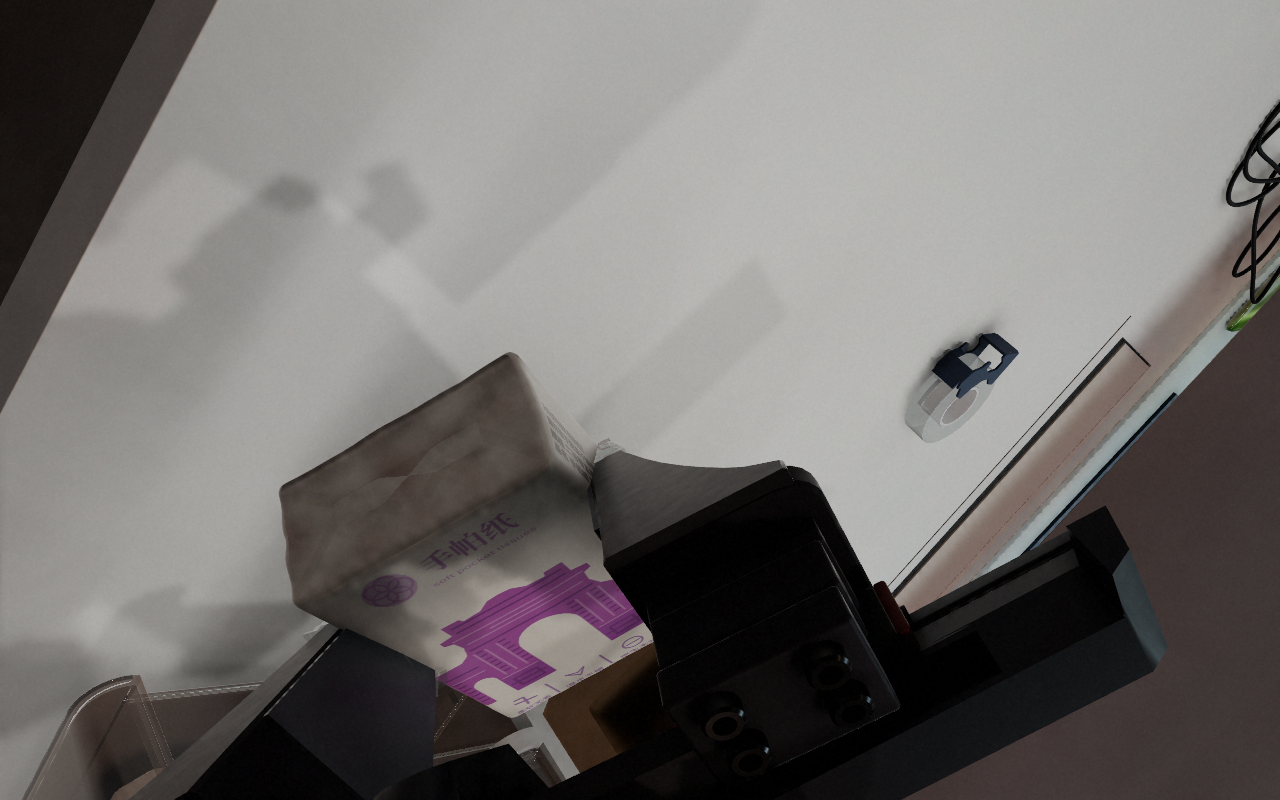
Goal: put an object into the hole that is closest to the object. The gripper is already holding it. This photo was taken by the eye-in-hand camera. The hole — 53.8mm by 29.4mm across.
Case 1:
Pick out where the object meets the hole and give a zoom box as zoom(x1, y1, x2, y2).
zoom(290, 50, 1040, 800)
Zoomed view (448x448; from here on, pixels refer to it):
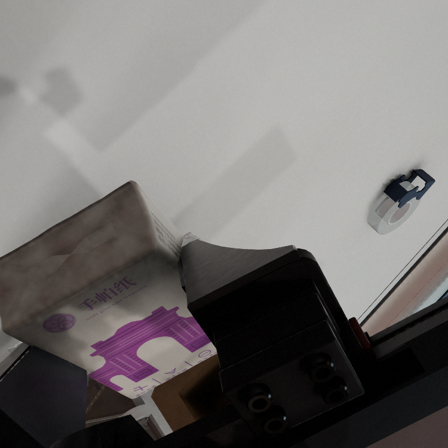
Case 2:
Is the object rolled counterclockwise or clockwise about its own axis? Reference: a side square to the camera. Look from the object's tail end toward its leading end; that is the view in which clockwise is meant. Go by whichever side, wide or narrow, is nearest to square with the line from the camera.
clockwise
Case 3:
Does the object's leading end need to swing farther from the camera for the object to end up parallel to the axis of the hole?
yes
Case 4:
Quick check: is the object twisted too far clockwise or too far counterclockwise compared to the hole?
clockwise
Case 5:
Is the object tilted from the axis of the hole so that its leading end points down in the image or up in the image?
down
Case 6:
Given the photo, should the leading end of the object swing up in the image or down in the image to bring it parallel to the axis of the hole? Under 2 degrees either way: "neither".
up
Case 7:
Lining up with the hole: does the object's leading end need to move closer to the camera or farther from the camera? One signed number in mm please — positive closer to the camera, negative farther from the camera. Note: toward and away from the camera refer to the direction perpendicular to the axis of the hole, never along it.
-5.5
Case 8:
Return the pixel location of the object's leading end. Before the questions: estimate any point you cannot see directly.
[179, 340]
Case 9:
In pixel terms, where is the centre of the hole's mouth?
[231, 379]
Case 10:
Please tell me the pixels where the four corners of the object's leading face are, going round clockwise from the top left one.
[115, 342], [225, 281], [250, 338], [131, 403]
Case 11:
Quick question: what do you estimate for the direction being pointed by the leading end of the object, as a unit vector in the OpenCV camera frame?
[0.39, 0.50, 0.77]
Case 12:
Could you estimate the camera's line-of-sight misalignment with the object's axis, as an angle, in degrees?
32
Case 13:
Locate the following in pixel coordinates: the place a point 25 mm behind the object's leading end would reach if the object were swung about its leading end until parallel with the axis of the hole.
[149, 325]
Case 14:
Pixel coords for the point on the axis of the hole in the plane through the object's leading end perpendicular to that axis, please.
[162, 347]
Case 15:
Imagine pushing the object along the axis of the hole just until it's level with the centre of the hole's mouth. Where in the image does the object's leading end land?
[245, 374]
